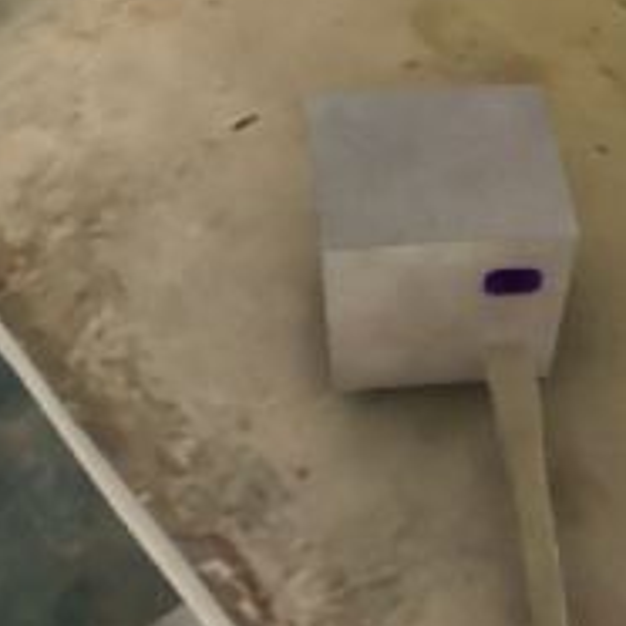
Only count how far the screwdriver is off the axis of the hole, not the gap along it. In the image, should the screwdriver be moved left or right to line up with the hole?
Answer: Right
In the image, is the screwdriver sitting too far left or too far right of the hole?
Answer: Left
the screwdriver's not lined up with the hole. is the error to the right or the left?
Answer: to the left
